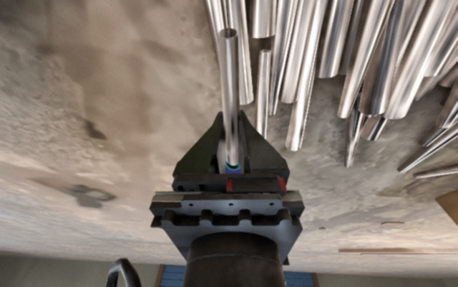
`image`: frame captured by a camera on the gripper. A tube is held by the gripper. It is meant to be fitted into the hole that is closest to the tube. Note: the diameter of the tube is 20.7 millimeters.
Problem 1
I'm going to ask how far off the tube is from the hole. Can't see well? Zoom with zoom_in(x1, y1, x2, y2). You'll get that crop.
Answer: zoom_in(190, 90, 290, 190)
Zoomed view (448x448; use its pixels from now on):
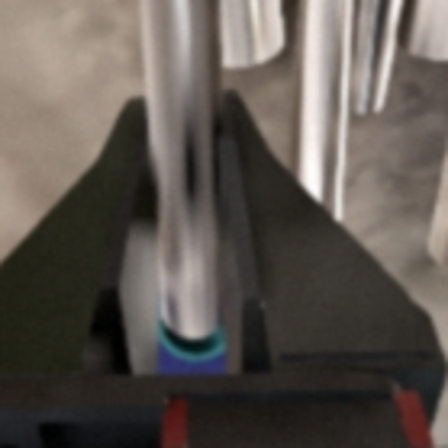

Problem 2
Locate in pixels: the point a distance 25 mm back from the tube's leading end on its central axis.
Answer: (192, 272)

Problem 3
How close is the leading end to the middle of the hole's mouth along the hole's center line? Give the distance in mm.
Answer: Can't tell exactly from this far: roughly 0 to 19 mm. A closer look would settle it.

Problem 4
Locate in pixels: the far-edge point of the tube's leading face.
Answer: (185, 278)

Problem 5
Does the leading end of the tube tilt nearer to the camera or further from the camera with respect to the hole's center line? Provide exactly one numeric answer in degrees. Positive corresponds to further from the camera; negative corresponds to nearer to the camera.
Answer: -6

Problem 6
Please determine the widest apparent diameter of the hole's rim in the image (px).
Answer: 71 px

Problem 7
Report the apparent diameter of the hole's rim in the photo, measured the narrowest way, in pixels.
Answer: 68 px

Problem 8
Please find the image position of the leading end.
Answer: (194, 307)

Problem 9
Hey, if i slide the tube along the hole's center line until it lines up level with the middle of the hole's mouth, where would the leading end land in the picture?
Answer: (195, 311)

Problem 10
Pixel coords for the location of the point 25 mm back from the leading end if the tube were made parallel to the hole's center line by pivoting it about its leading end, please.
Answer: (186, 282)

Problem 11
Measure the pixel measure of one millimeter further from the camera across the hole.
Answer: 3.1

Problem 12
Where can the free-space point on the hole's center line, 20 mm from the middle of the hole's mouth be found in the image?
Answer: (190, 300)
